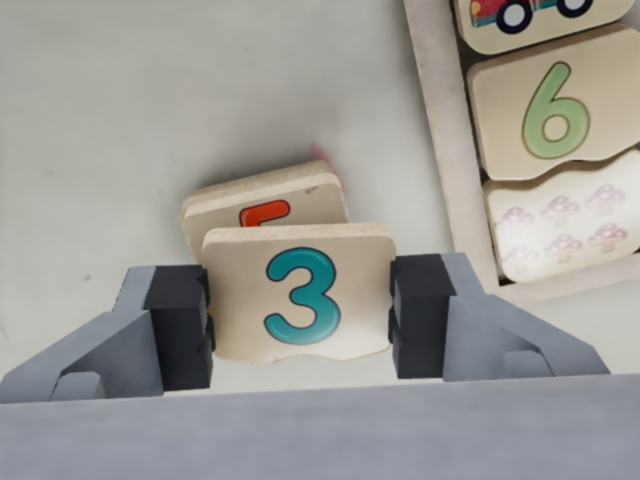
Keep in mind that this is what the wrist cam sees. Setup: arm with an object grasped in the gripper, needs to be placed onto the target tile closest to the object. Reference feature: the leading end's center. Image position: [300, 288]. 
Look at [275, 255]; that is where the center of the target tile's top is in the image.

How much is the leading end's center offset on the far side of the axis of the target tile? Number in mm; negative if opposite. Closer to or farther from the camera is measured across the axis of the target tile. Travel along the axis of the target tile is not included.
-3

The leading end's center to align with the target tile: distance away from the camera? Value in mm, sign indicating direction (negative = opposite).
3

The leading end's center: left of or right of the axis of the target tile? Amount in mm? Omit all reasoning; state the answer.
5 mm right

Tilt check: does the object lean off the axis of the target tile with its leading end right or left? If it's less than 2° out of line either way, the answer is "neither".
neither

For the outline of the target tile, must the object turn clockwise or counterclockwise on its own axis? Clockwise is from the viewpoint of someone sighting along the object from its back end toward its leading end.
Counterclockwise

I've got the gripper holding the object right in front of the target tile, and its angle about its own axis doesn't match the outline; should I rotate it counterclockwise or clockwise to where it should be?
Rotate it 13° counterclockwise.

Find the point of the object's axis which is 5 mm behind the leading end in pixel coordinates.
[300, 302]

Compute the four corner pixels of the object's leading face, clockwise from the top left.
[202, 228], [392, 221], [387, 342], [216, 349]

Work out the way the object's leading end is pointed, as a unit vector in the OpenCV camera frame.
[-0.05, -0.47, 0.88]

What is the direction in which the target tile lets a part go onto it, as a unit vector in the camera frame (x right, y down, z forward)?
[-0.04, -0.49, 0.87]

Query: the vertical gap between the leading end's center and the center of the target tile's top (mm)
18

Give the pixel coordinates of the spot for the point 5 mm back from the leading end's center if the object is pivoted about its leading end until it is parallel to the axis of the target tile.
[300, 302]

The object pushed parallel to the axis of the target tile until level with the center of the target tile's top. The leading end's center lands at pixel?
[299, 243]
